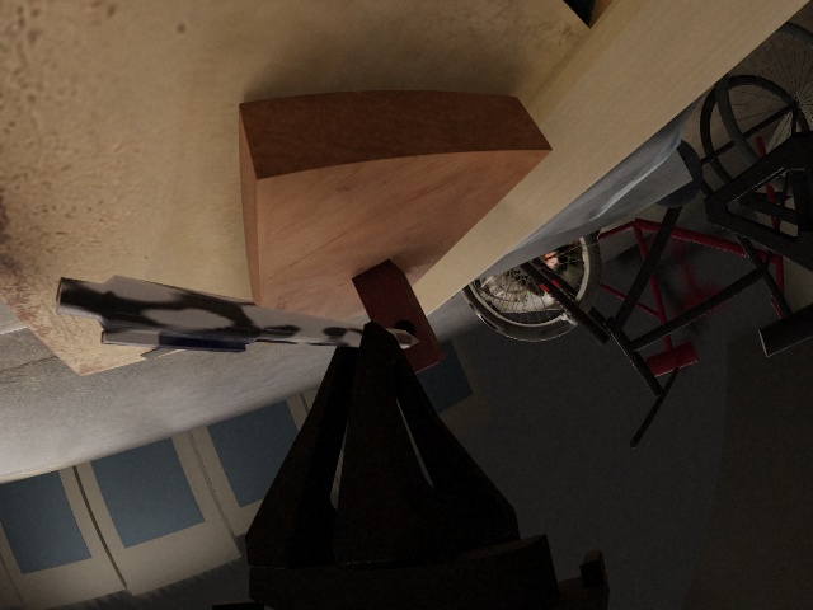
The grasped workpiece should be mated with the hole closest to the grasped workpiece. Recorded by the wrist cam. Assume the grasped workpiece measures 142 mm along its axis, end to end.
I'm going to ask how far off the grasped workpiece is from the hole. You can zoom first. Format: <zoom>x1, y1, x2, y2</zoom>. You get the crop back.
<zoom>360, 260, 490, 390</zoom>
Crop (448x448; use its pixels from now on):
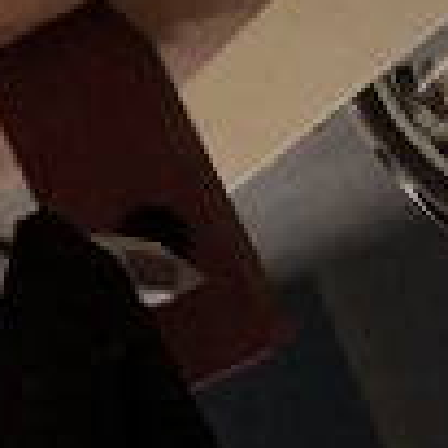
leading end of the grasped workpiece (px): (201, 279)
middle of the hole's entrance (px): (152, 243)
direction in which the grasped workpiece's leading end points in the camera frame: [0.43, 0.13, 0.89]
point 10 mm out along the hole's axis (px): (137, 240)
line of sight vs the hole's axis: 11 degrees
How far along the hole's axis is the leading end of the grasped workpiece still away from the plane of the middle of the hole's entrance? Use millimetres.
Unclear when looking along the axis: probably 0 to 10 mm. A side view would settle it.
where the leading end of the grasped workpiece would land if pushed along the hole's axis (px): (204, 279)
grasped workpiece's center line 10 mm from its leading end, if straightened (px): (189, 279)
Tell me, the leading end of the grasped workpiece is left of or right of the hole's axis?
right
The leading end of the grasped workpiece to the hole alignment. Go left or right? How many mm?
7 mm left
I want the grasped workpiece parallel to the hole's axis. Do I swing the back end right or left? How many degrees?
15 degrees right
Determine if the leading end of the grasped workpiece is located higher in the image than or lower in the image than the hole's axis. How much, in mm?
5 mm lower
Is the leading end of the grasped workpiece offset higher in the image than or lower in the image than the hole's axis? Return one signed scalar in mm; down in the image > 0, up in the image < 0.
5
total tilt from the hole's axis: 15 degrees
